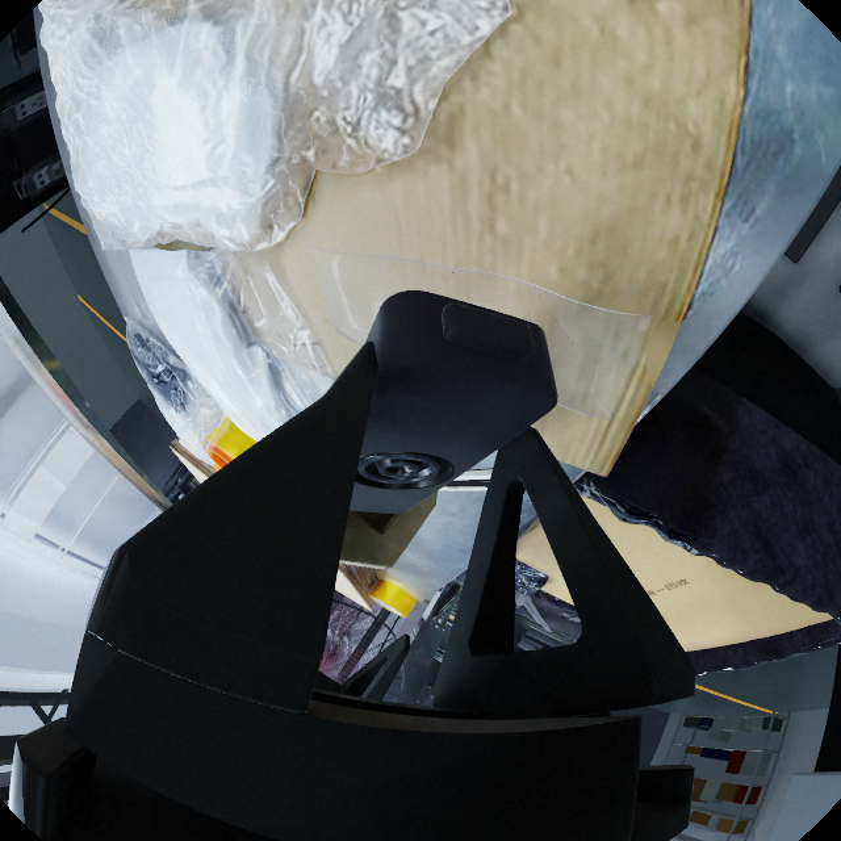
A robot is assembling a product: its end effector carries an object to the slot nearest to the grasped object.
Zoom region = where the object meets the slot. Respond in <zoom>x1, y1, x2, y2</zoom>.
<zoom>210, 280, 570, 640</zoom>
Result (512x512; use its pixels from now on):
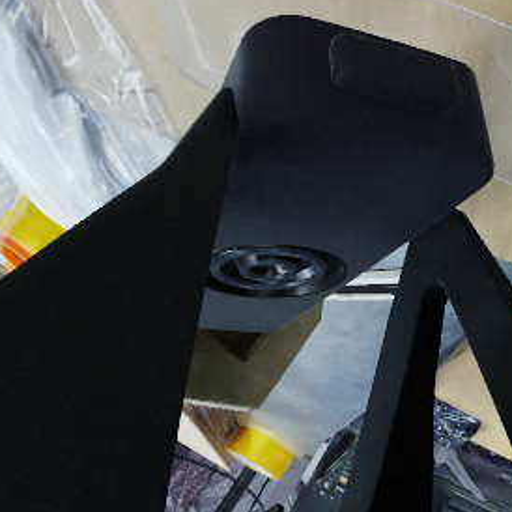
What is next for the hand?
Roll the object 35.4° clockwise, as seen from its rear end. Shift the object 1.6 mm right and 2.7 mm toward the top of the picture. Then slide it straight in.
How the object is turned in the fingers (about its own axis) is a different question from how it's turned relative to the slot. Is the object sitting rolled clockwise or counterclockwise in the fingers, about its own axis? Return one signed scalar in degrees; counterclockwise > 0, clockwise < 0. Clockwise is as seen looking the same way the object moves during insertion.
14.3
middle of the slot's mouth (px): (212, 299)
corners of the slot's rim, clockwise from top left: (182, 235), (280, 318), (245, 364), (143, 279)
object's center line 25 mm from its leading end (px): (230, 281)
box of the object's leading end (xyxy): [157, 268, 264, 334]
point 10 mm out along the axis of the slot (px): (219, 292)
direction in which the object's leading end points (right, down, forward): [-0.36, 0.41, 0.84]
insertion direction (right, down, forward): [-0.36, 0.39, 0.85]
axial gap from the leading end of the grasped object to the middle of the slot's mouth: 7.1 mm
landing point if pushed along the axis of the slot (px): (208, 306)
